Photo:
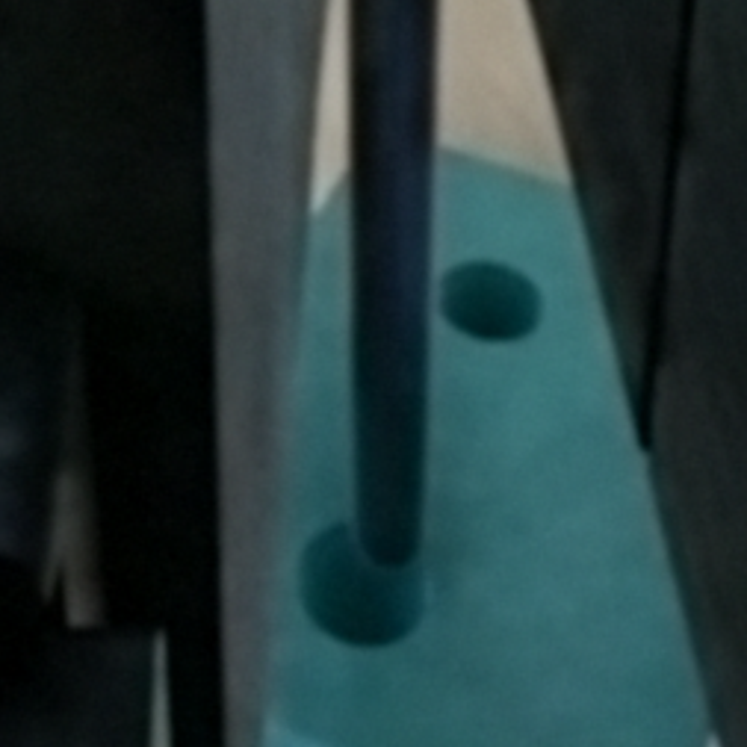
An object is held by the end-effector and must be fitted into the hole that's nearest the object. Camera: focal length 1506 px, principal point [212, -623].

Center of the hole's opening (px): [362, 581]
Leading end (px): [388, 543]
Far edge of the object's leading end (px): [388, 508]
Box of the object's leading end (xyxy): [351, 508, 426, 581]
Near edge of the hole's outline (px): [361, 647]
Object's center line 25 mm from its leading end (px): [390, 295]
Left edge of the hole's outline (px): [295, 574]
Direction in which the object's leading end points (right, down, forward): [0.02, 0.98, 0.22]
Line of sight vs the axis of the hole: 43°
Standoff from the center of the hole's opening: 2 mm
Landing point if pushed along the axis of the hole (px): [388, 563]
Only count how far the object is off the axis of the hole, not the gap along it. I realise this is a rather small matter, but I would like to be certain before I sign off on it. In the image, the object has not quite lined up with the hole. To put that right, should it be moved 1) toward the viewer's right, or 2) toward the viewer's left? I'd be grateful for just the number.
2
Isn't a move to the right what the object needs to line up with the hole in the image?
No
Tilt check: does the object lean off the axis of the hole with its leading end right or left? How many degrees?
0°
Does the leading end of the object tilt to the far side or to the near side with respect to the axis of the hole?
Far side
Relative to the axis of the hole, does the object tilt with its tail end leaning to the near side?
Yes
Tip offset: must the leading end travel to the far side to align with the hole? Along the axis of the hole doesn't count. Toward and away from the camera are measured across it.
No
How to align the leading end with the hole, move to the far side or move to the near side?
Near side
